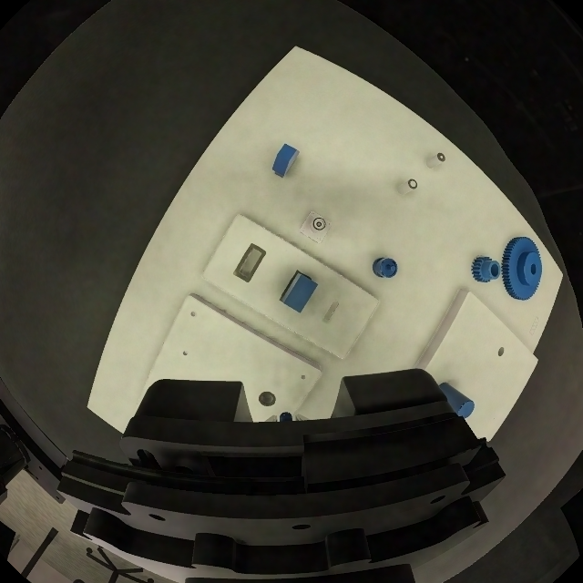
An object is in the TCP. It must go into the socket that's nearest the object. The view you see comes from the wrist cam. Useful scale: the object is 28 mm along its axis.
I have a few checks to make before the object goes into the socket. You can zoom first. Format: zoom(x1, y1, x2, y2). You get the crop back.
zoom(240, 350, 340, 450)
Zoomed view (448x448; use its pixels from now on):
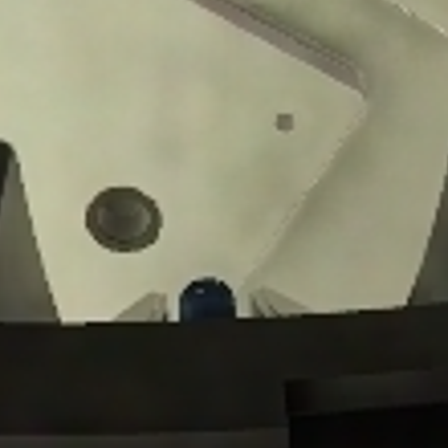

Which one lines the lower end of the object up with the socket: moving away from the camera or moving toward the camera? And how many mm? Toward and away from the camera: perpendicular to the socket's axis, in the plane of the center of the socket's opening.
1 mm toward

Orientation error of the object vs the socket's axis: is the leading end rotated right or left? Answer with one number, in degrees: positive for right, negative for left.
0

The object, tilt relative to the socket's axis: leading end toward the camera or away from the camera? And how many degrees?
Unclear from this view: somewhere between 2° away and 34° away. I'd look again from closer, or from another side.
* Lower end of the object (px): x=206, y=300
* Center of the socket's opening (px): x=123, y=220
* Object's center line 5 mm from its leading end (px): x=208, y=315
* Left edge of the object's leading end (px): x=178, y=300
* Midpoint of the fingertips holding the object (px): x=205, y=314
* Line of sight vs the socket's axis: 29°
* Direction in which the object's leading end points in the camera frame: [-0.05, 0.00, 1.00]
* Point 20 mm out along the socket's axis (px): x=120, y=282
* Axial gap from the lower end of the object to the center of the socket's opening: 24 mm
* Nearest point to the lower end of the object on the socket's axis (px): x=120, y=295
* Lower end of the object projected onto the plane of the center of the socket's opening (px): x=200, y=225
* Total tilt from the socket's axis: 6°
